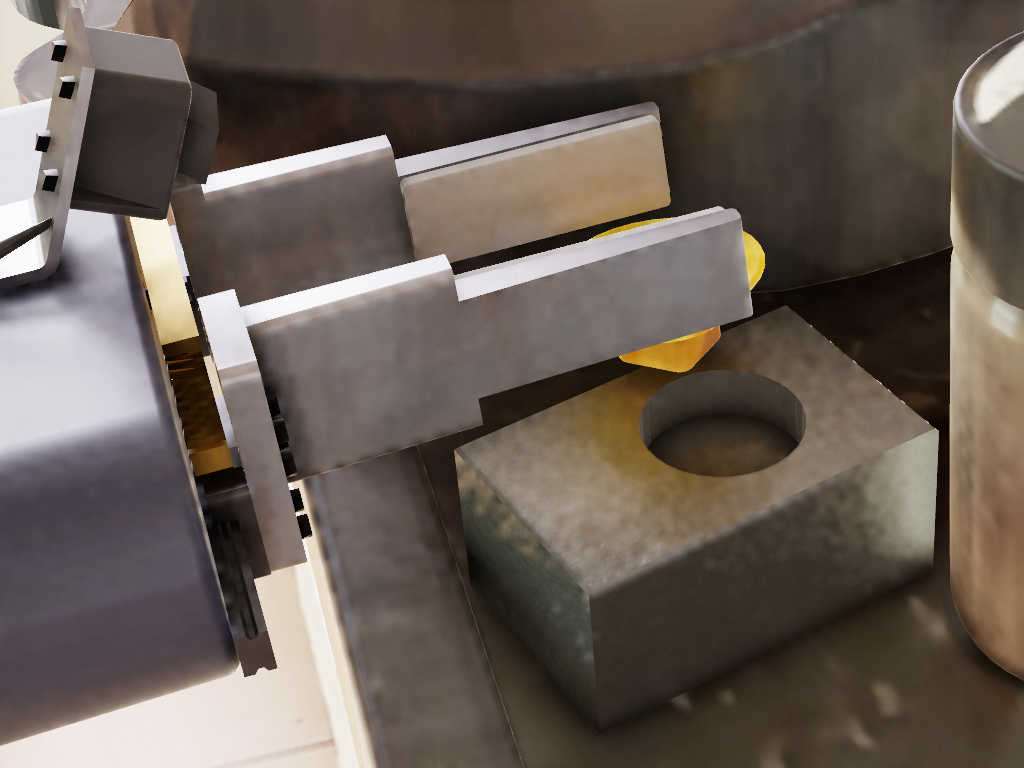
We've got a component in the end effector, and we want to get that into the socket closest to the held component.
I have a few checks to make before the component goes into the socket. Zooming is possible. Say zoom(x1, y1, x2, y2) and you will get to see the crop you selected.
zoom(420, 70, 920, 570)
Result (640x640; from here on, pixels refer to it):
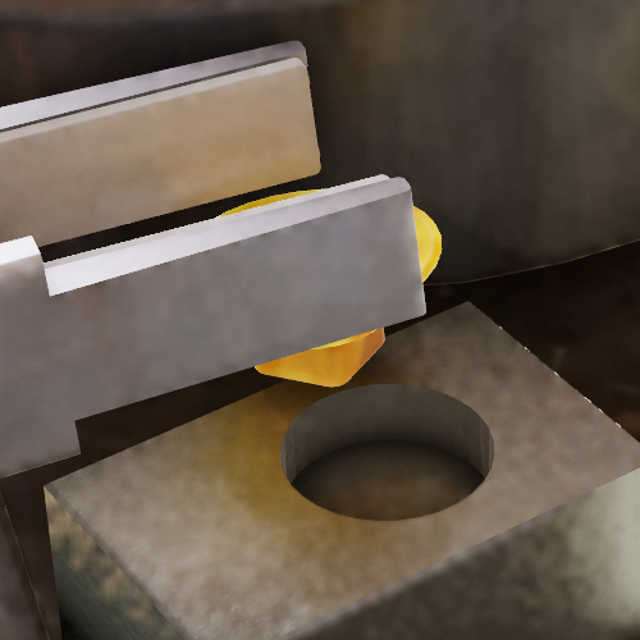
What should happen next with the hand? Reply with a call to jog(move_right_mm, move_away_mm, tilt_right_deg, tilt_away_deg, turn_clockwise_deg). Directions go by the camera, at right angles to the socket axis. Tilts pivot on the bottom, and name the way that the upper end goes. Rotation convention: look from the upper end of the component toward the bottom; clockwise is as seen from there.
jog(8.8, -17.2, 4, -7, 0)
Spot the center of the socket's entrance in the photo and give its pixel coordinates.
(386, 450)
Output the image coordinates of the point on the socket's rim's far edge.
(383, 383)
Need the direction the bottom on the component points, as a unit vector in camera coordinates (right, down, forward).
[0.14, 0.85, 0.51]
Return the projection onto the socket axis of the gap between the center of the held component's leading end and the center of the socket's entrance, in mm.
3.6 mm
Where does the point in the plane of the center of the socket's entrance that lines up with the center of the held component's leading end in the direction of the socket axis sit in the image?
(321, 375)
